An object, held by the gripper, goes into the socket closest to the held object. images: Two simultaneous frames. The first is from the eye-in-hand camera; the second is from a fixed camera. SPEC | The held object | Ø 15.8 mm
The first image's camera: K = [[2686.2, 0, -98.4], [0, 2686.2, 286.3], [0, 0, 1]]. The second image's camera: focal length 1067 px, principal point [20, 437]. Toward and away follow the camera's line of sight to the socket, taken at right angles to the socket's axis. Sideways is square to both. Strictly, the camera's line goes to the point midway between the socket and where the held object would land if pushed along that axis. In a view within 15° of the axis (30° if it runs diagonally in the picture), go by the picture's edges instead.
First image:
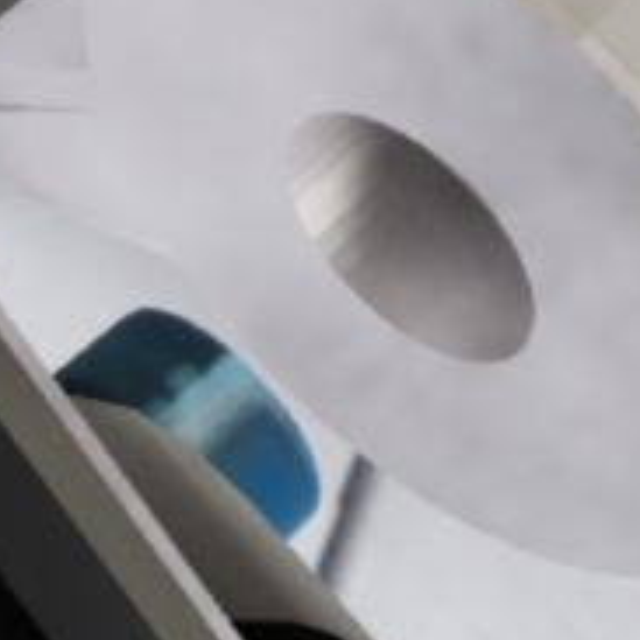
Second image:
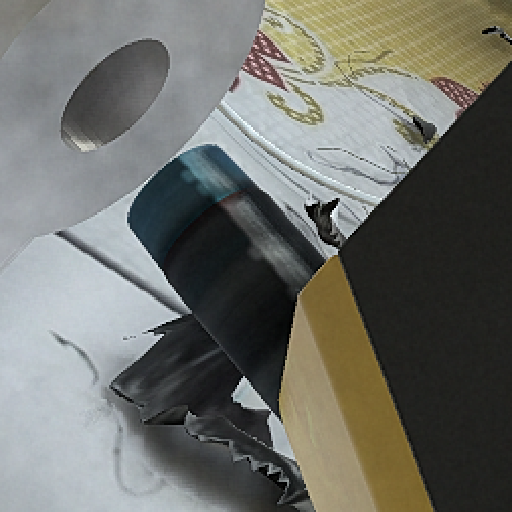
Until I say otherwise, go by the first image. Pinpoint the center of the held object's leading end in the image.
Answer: [220, 413]
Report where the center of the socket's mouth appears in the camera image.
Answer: [406, 239]
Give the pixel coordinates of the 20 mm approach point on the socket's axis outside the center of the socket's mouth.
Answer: [159, 472]
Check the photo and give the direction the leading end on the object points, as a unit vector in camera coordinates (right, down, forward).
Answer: [0.72, -0.61, 0.33]
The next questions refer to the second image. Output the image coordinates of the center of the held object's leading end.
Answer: [174, 188]
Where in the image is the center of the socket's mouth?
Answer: [115, 97]
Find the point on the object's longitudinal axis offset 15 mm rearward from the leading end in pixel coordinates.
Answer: [248, 275]
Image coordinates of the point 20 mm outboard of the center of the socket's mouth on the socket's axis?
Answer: [213, 205]
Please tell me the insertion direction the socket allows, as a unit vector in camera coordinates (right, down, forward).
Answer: [-0.56, -0.76, 0.34]
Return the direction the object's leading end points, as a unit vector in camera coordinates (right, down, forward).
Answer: [-0.55, -0.78, 0.31]
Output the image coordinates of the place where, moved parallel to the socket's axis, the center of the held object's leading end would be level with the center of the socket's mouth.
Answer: [110, 116]
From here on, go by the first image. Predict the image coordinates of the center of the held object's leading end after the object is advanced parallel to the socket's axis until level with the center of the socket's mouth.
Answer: [384, 259]
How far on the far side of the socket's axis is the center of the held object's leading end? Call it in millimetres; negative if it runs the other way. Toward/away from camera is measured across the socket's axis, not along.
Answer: 3.3
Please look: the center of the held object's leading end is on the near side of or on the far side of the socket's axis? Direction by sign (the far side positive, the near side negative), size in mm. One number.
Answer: 3.3
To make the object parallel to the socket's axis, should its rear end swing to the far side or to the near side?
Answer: Near side
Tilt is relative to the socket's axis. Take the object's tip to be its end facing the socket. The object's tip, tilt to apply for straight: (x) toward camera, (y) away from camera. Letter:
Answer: y
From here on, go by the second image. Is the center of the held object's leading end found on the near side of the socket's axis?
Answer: No
